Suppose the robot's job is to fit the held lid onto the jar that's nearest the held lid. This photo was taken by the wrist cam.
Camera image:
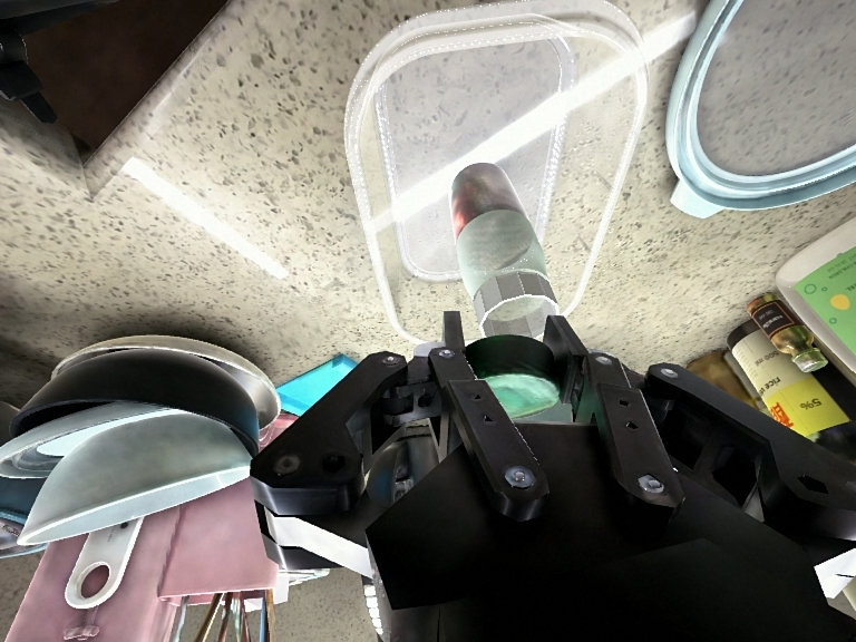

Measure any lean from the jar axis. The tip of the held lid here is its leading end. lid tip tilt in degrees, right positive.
8
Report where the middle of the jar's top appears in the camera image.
(519, 322)
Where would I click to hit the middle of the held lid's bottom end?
(503, 362)
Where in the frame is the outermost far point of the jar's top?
(524, 343)
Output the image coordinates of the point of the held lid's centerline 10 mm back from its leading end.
(505, 383)
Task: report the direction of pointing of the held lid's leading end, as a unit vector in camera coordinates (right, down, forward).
[0.04, -0.79, 0.61]
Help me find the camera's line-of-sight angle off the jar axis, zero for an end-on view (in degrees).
54
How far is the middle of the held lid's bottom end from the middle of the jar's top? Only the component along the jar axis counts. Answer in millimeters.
17 mm
